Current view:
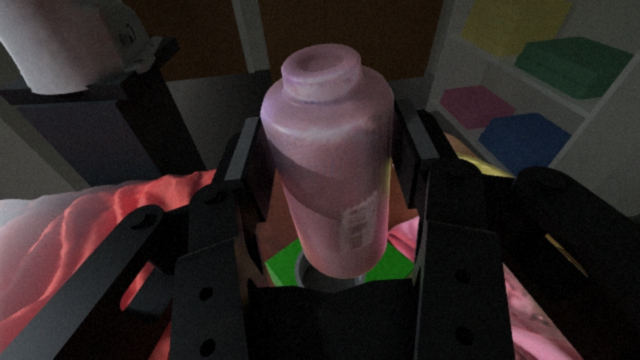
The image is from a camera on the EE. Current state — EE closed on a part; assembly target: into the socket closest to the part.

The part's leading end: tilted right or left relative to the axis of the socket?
right
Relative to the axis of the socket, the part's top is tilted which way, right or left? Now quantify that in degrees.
left, 5°
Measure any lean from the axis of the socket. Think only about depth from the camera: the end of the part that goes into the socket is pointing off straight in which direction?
Away from the camera
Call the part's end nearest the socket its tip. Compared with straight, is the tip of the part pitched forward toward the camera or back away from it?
The tip is pitched back away from the camera.
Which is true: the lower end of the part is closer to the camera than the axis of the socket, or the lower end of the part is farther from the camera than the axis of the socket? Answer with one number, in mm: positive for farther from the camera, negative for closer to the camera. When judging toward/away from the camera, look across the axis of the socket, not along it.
-16
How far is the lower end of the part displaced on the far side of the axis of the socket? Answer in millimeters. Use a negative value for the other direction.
-16
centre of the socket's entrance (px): [330, 267]
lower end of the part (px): [343, 239]
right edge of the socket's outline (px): [362, 268]
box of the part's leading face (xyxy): [304, 206, 384, 279]
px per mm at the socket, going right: 1.1
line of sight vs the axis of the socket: 26°
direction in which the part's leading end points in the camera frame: [0.13, 0.66, 0.74]
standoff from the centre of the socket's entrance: 72 mm
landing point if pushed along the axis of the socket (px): [341, 285]
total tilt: 6°
